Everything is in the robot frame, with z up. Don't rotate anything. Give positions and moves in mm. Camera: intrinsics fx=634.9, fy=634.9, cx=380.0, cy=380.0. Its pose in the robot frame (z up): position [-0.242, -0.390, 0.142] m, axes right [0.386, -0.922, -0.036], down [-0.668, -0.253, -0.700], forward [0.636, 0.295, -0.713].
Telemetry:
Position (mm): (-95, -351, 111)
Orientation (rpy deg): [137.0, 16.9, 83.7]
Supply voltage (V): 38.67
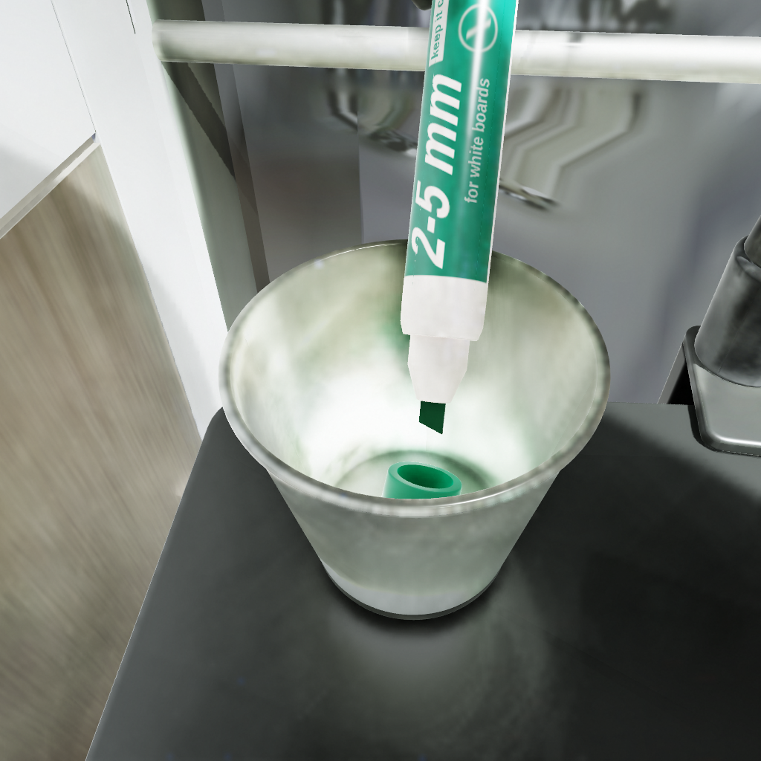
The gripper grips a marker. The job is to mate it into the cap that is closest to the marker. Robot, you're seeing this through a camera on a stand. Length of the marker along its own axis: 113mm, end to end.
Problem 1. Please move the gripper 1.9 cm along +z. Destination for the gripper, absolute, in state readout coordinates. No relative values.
(-95, -351, 130)
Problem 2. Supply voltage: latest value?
38.67 V
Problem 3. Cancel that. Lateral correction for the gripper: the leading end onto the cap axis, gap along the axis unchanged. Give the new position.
(-91, -350, 108)
